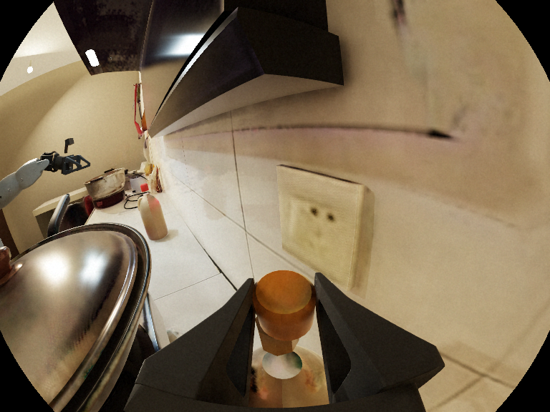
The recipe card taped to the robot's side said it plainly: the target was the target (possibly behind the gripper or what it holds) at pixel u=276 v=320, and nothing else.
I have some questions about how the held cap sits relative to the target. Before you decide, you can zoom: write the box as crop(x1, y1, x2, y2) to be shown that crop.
crop(230, 250, 350, 370)
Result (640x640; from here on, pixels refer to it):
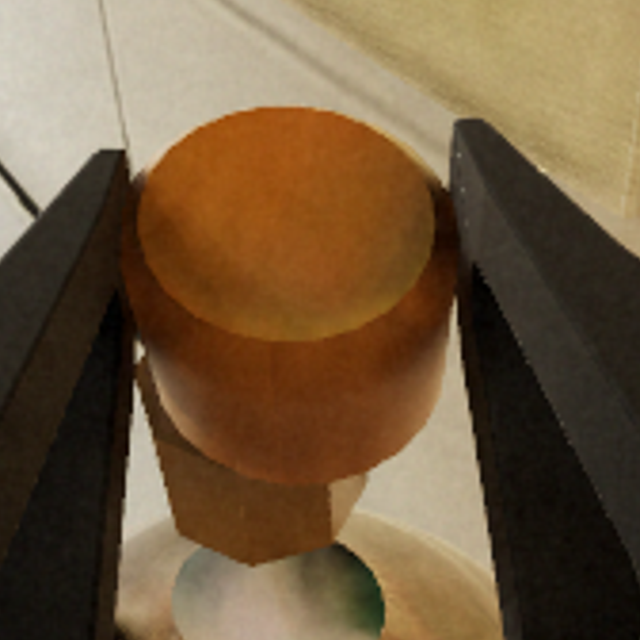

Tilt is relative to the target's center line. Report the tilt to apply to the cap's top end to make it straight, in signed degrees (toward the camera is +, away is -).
-9°

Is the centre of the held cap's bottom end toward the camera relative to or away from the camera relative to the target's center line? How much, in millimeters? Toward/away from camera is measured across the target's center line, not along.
Toward, 3 mm

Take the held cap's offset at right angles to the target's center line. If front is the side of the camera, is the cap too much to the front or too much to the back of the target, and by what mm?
Too much to the front, 3 mm.

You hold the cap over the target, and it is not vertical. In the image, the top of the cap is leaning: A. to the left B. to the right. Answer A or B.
B

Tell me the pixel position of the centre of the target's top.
(247, 374)

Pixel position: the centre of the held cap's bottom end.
(298, 355)

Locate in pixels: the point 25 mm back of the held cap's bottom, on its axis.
(302, 235)

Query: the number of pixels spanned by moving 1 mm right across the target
8.3

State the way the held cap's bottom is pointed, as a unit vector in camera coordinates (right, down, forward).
[0.03, 0.86, 0.51]

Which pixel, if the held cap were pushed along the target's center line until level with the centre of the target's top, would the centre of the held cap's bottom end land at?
(301, 389)

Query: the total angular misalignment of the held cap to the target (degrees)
9 deg
